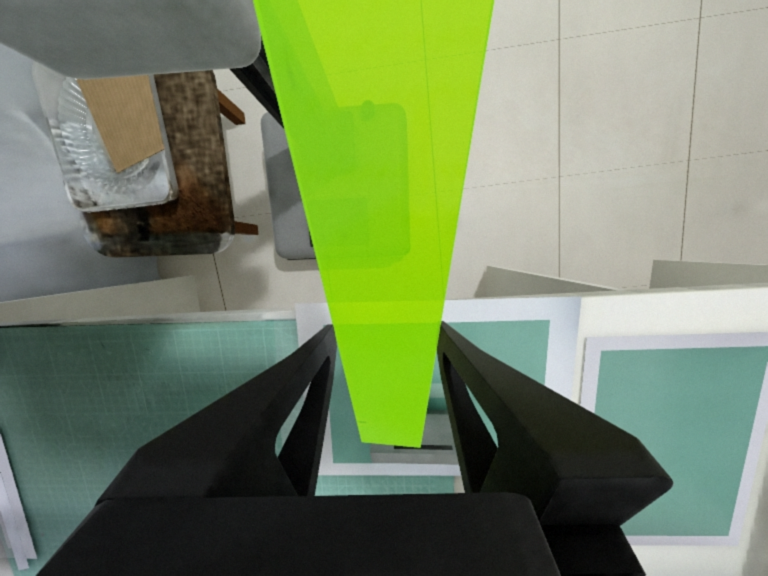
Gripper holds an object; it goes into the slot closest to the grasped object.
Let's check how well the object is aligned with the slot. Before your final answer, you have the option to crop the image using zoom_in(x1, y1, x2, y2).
zoom_in(260, 280, 490, 510)
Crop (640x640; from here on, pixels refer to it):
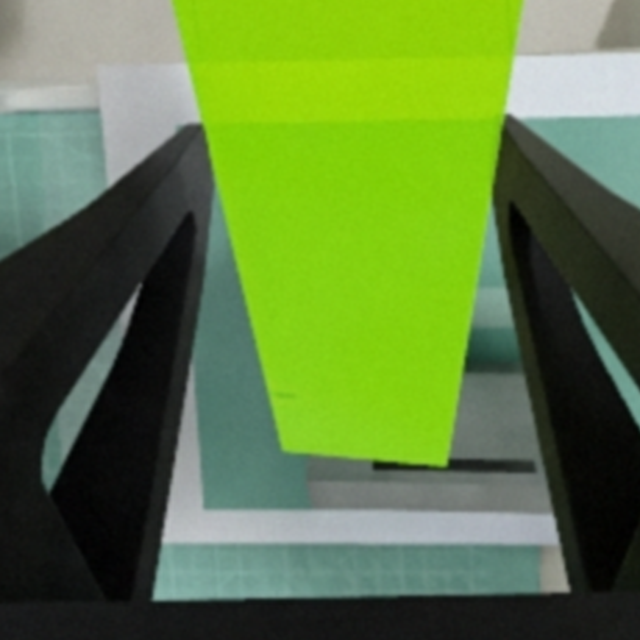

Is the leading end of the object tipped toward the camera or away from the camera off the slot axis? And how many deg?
toward, 0.9°

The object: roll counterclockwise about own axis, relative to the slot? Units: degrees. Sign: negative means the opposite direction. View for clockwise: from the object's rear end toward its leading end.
-3.8
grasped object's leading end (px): (363, 454)
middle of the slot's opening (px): (453, 465)
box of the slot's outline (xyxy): [371, 457, 536, 473]
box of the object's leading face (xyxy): [283, 441, 445, 467]
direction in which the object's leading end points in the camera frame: [0.03, 0.77, 0.63]
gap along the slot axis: 9 mm
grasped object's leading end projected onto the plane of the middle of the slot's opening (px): (364, 463)
